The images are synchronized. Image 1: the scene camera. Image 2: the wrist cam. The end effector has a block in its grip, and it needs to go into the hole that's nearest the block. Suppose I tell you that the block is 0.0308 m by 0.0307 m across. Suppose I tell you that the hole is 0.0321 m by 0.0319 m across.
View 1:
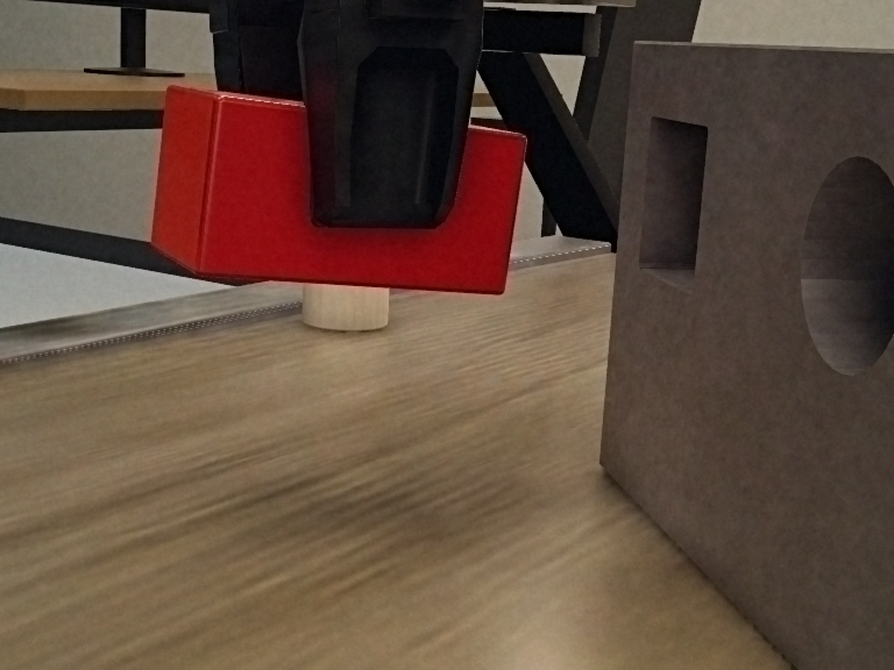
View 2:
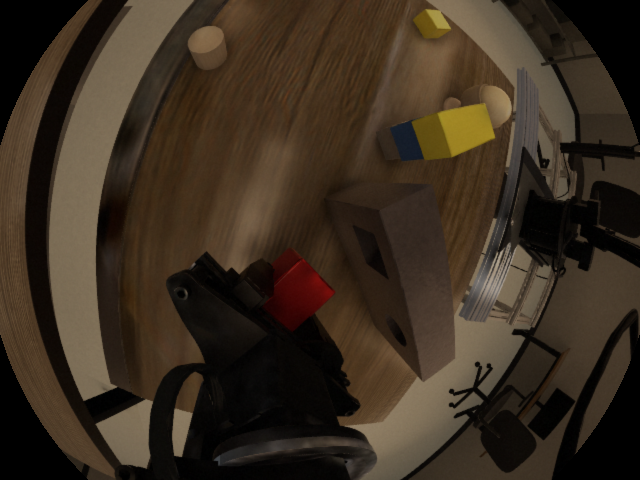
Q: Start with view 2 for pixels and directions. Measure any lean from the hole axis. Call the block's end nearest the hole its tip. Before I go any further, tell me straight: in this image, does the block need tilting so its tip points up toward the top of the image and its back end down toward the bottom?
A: No
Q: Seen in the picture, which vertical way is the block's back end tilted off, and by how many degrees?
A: Down, 17°
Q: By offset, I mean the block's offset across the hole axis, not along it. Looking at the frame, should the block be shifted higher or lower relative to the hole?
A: Lower
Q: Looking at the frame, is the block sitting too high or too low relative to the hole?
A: Too high
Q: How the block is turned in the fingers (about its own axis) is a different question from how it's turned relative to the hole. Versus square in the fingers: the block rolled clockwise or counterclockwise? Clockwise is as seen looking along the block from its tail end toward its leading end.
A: Clockwise
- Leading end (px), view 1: (480, 205)
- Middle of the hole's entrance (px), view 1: (671, 202)
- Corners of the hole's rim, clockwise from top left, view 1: (651, 115), (708, 126), (692, 296), (638, 268)
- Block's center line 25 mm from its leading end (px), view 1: (366, 194)
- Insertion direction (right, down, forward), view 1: [0.98, 0.01, 0.20]
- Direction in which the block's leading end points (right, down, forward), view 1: [0.88, 0.04, 0.47]
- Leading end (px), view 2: (312, 268)
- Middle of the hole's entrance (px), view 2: (369, 250)
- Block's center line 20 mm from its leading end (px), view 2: (288, 290)
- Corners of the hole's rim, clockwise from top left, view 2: (351, 224), (374, 234), (389, 280), (366, 263)
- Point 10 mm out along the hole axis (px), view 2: (356, 258)
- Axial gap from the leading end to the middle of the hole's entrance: 37.3 mm
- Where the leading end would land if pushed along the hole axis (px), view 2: (364, 241)
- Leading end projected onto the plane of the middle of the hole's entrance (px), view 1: (658, 211)
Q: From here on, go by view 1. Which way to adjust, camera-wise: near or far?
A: Near.
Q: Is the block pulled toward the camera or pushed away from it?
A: pushed
